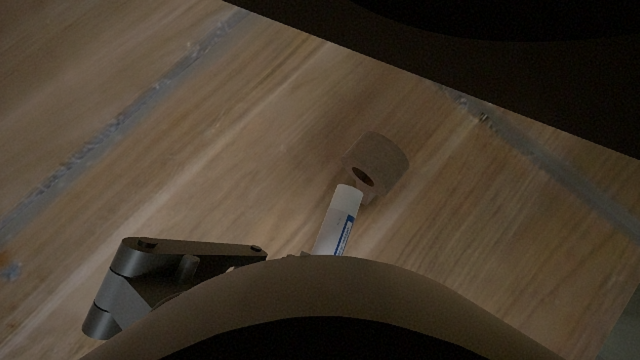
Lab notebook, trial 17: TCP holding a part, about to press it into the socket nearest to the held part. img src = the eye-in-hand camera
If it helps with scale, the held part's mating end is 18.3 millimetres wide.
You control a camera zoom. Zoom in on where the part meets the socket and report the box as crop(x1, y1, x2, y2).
crop(270, 130, 410, 270)
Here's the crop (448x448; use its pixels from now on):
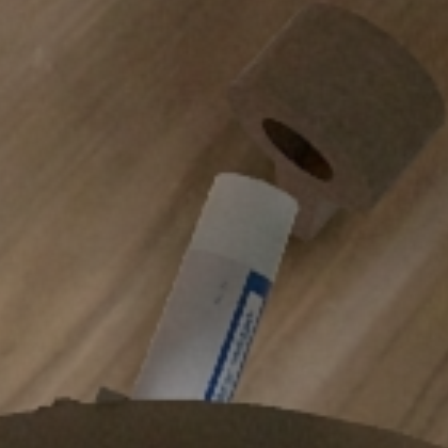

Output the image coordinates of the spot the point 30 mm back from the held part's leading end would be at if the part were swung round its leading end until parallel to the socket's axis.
(160, 300)

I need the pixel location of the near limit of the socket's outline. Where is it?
(306, 139)

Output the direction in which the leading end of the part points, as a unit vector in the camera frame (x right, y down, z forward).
[0.36, -0.90, 0.26]

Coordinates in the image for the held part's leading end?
(257, 191)

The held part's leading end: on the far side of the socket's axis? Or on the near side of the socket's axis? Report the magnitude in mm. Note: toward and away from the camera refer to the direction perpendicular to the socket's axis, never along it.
Unclear from this view: probably between 16 mm to the near side and 5 mm to the near side. A closer look or another angle would help.

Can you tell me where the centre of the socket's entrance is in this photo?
(297, 150)

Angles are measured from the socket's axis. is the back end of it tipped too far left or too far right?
right

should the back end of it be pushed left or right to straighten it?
left

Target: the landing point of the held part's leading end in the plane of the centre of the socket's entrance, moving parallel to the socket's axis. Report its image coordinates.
(305, 137)

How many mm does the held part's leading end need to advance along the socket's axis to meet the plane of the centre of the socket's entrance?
16 mm

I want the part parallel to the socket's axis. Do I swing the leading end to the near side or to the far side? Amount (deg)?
near side, 3°

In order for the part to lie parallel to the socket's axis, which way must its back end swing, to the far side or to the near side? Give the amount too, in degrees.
far side, 3°

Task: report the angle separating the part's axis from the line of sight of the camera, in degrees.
75°
